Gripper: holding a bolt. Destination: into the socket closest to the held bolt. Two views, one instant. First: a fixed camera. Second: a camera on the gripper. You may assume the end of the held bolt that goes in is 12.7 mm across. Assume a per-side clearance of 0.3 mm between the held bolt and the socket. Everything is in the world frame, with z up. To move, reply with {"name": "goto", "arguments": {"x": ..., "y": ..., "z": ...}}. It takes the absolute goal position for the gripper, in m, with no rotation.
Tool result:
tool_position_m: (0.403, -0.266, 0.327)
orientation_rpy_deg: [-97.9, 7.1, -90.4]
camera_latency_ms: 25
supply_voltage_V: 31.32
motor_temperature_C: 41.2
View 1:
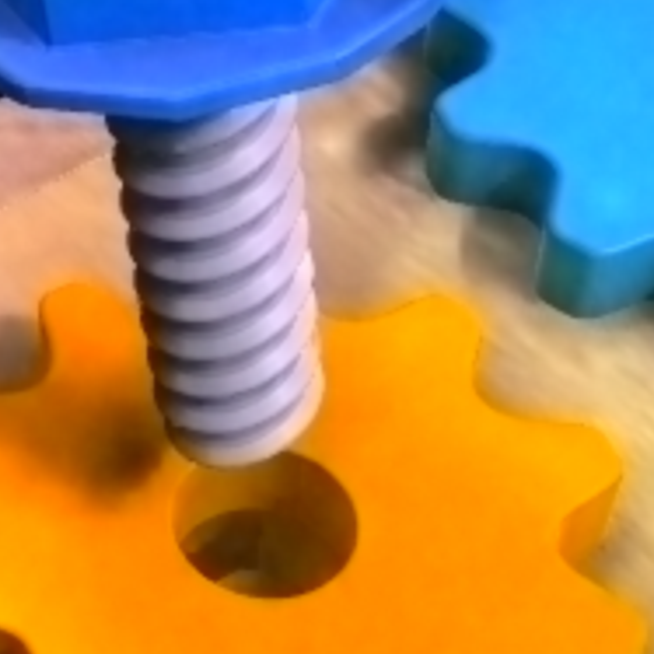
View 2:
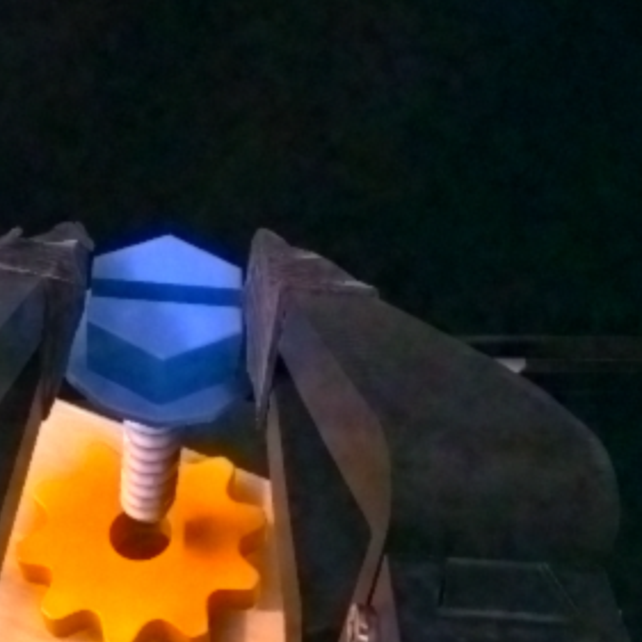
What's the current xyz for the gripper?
(0.403, -0.266, 0.327)

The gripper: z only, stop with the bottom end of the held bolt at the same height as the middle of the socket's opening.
{"name": "goto", "arguments": {"x": 0.403, "y": -0.266, "z": 0.315}}

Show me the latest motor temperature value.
41.2 C
